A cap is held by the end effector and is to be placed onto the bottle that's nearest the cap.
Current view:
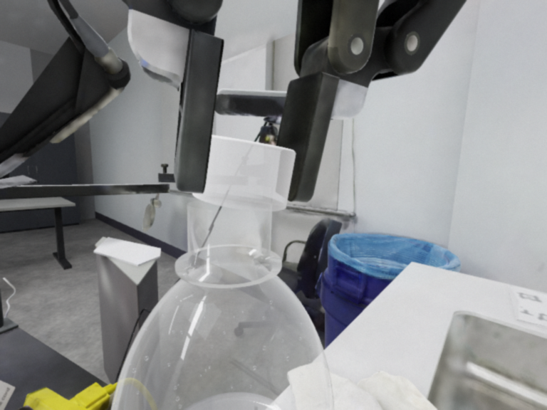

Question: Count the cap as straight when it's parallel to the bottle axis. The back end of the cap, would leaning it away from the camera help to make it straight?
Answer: Yes
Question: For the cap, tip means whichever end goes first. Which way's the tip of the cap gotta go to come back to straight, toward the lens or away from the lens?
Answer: Toward
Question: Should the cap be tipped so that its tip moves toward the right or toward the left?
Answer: Its tip should move toward the right.
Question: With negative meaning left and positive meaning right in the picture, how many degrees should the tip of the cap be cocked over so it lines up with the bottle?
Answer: 7°
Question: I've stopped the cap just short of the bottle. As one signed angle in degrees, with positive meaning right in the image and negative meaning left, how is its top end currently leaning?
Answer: 7°
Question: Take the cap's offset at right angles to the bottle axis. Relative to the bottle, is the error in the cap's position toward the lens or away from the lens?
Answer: Away from the lens
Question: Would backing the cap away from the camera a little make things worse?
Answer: Yes
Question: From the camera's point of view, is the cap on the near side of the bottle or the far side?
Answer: The far side.
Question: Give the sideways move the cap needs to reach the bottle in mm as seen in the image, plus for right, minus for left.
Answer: -3.1 mm
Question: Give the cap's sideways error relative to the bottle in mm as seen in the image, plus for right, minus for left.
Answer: +3.1 mm
